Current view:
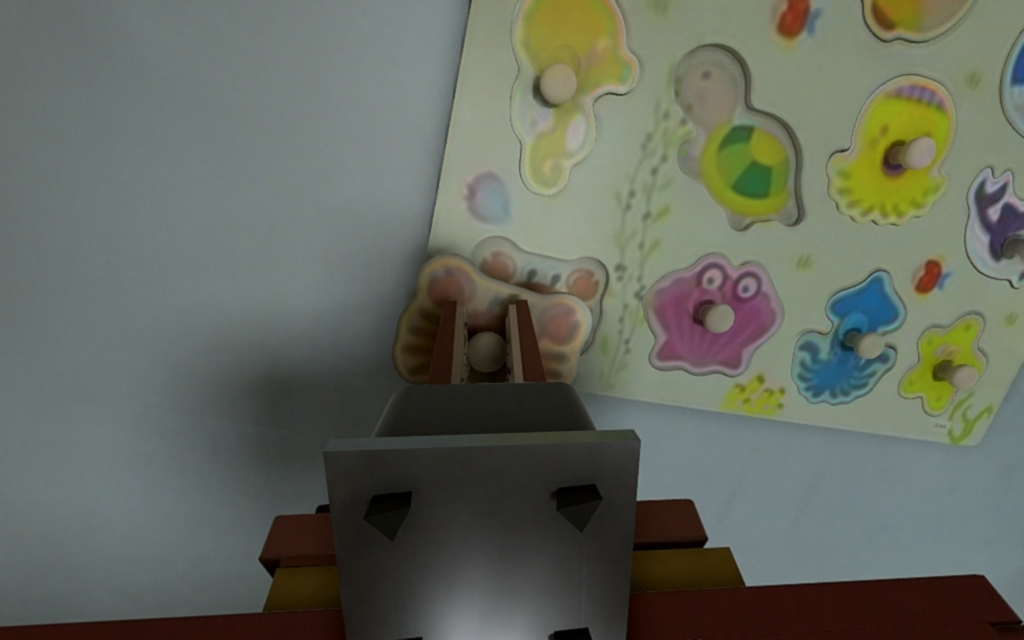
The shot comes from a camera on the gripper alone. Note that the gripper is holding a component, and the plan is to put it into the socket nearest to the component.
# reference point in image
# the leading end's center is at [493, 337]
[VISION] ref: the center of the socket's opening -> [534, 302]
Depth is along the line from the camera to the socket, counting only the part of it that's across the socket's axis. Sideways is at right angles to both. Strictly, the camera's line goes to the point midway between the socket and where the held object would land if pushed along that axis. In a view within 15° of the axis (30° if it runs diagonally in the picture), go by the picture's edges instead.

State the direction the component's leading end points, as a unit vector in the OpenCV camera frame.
[-0.06, -0.24, 0.97]
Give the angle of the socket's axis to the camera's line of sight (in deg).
18 degrees
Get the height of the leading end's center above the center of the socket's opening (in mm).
31.0 mm
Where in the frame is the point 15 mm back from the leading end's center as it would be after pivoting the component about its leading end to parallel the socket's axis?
[498, 353]
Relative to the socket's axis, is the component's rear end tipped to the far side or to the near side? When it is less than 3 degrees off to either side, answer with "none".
Near side
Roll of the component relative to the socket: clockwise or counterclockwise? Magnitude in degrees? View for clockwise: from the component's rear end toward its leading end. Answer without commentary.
Clockwise, 6 degrees
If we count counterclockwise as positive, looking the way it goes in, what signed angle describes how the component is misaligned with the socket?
-6°
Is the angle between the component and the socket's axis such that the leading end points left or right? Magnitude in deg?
Right, 4 degrees
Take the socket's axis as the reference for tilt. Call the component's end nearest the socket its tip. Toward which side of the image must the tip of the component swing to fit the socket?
Left
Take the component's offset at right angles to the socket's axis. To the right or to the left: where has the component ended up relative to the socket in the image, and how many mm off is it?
To the left, 19.1 mm
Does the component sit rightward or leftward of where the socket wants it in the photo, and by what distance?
Leftward, 19.1 mm
